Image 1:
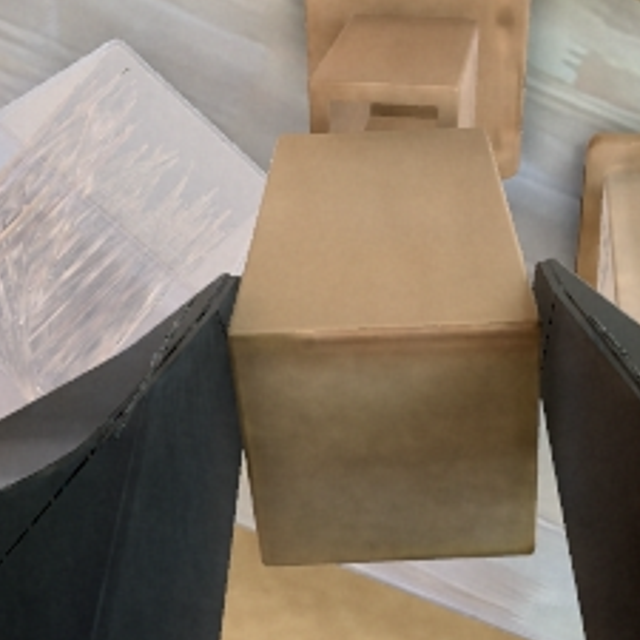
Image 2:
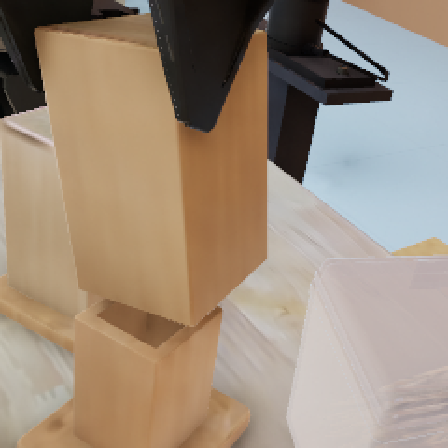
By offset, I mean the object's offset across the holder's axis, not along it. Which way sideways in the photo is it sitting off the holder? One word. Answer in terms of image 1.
right
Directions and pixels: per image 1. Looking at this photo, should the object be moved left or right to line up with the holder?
It should be moved left.
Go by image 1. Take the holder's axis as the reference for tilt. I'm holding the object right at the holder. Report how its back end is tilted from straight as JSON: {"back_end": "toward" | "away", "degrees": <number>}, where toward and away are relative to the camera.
{"back_end": "toward", "degrees": 5}
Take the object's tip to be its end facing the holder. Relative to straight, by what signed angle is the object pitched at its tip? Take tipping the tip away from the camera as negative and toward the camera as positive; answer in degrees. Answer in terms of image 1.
-5°
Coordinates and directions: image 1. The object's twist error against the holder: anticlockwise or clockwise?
The twist error is anticlockwise.
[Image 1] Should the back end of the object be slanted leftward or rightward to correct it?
It should be slanted leftward.
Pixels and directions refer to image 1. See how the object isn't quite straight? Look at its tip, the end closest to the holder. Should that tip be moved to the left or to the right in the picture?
Right
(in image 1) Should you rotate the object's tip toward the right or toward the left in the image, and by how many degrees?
Toward the right, 8°
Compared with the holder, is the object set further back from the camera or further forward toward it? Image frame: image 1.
Further back
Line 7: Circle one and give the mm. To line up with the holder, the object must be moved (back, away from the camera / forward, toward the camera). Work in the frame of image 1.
Forward, toward the camera, 12 mm
